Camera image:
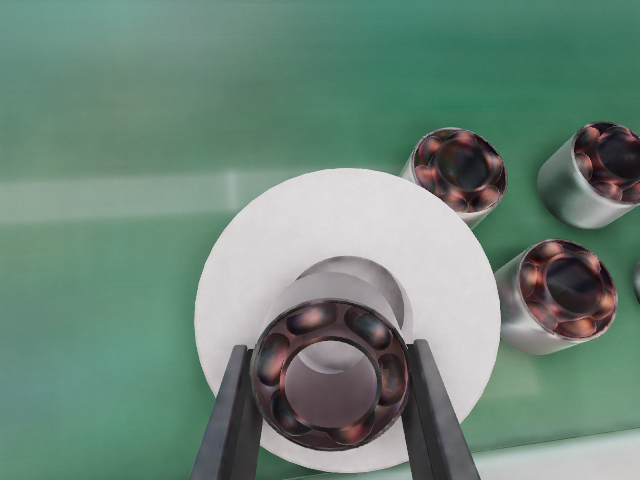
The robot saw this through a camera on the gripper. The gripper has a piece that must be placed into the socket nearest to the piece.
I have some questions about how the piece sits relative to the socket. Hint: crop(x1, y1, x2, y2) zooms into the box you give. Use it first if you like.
crop(170, 160, 490, 480)
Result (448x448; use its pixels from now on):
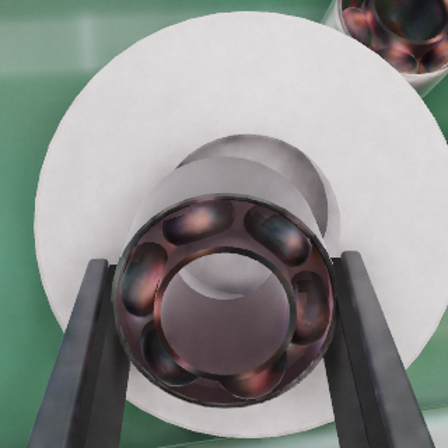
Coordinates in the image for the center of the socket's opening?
(247, 226)
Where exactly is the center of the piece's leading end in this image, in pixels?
(224, 248)
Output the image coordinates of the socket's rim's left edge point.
(154, 226)
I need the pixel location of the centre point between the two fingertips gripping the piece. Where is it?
(226, 311)
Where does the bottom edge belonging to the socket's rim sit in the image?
(247, 319)
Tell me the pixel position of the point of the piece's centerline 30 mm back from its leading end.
(224, 299)
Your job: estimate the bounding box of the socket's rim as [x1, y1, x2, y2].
[155, 134, 340, 318]
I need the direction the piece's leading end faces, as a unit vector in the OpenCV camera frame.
[0.02, -0.16, 0.99]
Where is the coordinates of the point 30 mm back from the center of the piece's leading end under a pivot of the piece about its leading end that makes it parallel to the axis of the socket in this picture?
(225, 279)
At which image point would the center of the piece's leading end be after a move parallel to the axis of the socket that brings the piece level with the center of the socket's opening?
(224, 243)
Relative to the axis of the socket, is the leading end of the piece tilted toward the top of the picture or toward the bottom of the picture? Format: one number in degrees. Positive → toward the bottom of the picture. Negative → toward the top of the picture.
-8
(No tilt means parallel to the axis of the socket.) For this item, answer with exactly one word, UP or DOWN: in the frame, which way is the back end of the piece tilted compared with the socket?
DOWN
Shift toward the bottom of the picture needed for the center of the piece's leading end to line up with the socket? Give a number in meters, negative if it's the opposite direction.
-0.0041
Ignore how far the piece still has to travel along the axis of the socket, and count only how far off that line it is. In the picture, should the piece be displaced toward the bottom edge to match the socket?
No
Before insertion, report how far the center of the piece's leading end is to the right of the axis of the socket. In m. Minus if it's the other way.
-0.0057
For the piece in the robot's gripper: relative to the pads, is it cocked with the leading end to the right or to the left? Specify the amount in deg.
0°
